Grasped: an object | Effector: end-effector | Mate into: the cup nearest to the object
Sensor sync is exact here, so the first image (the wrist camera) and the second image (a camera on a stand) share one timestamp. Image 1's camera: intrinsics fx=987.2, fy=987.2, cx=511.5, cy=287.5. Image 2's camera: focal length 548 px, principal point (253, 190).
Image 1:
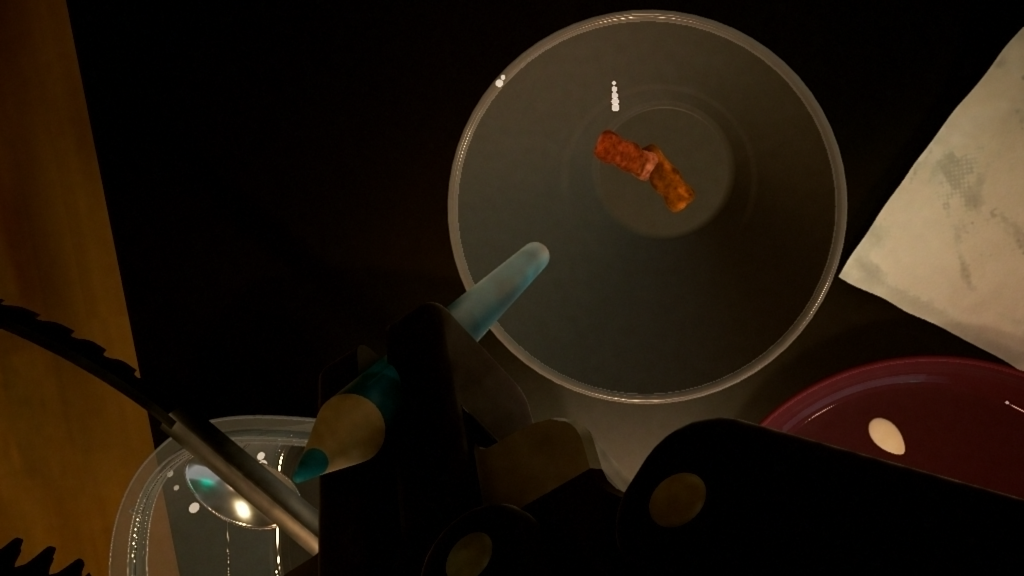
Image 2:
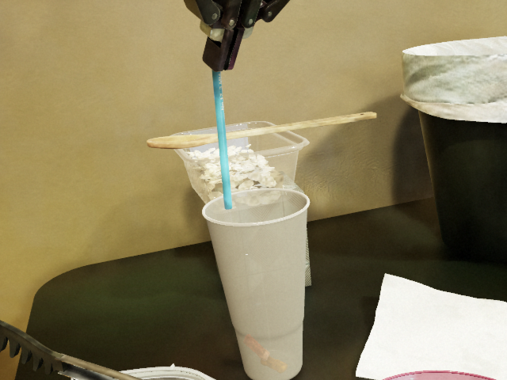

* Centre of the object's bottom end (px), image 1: (535, 255)
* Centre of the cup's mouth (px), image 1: (640, 213)
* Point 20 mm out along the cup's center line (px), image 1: (635, 223)
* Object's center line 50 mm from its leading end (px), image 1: (505, 284)
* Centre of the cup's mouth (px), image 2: (255, 204)
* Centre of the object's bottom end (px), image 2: (228, 208)
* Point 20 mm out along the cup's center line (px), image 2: (253, 183)
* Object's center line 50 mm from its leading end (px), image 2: (223, 153)
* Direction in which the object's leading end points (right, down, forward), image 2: [0.07, 0.96, 0.26]
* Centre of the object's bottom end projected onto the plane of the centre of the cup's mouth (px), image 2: (228, 211)
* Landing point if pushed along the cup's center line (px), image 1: (537, 254)
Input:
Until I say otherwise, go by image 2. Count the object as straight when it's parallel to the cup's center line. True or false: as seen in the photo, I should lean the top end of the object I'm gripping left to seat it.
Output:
True
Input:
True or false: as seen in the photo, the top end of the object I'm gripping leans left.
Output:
False
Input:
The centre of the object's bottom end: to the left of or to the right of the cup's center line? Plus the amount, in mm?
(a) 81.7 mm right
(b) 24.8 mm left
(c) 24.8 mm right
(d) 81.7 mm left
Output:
b
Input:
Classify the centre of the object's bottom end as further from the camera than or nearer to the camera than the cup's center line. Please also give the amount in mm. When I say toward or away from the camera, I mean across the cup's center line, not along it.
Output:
Nearer, 12.9 mm
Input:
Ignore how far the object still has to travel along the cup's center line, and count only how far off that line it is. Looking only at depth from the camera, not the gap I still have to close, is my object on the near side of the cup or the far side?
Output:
It's on the near side.
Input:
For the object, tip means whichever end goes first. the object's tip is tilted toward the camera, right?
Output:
yes
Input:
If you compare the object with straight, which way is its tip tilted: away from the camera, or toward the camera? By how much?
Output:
Toward the camera, 2 degrees
